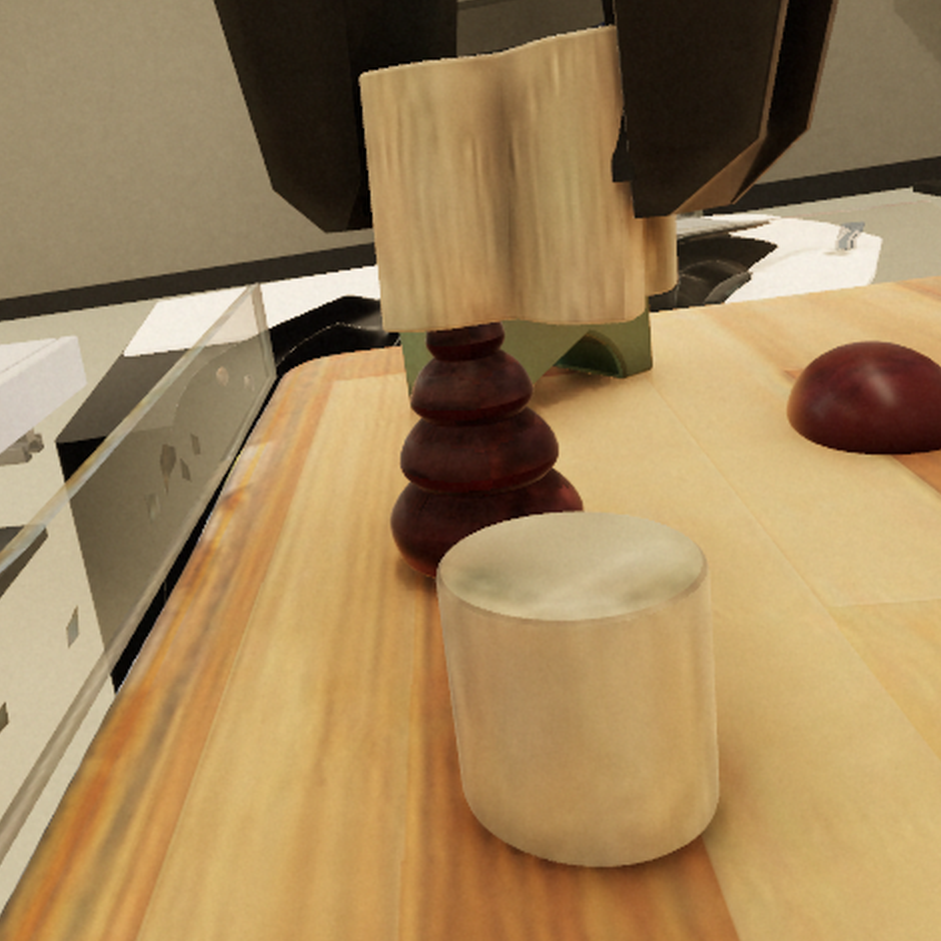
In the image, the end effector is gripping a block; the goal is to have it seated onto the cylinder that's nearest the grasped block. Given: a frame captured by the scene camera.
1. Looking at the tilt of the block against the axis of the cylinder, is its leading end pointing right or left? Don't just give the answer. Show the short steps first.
Leading end at [535, 307]
20 mm back along its center line: [522, 104]
If it were straight, that would be at [516, 104]
The difference has a component of 6.3 px right
At about 10.75 px/mm, that's 6.3 / 10.75 = 0.6 mm
Its back end leans asin(0.6 / 20) = 2° that way, so its leading end points left
=> left

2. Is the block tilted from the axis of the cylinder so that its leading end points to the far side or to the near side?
near side

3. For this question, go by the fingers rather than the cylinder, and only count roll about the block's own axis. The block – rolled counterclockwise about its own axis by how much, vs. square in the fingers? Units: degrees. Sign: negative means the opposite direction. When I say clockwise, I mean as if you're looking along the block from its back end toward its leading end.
7

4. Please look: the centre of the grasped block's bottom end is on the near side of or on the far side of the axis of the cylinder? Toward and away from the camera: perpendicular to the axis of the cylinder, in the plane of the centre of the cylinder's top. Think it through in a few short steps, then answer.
Leading end at [535, 307], cylinder at [566, 558]
Gap along the axis ≈ 28.9 mm
Pushed straight on, it lands at [558, 564]
Its miss has a component of 5.3 px to the near side
Scale that way ≈ 3.88 px/mm
Offset = 5.3 / 3.88 = 1.4 mm
=> near side

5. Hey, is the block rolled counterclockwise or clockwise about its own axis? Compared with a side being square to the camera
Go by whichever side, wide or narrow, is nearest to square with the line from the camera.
clockwise

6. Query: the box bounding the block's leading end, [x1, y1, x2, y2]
[377, 283, 681, 334]

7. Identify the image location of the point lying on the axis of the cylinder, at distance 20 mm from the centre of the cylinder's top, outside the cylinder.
[551, 386]

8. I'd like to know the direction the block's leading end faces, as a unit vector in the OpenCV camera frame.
[0.13, 0.96, 0.23]

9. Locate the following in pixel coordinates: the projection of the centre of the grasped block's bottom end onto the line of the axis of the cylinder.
[543, 304]
